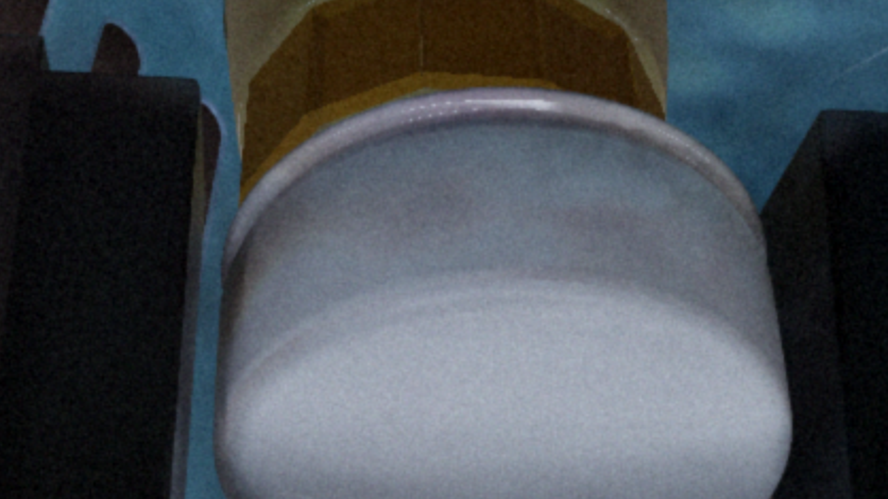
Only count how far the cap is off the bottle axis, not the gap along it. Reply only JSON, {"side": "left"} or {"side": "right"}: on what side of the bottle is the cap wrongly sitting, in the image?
{"side": "right"}
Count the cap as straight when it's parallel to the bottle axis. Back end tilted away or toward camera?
away
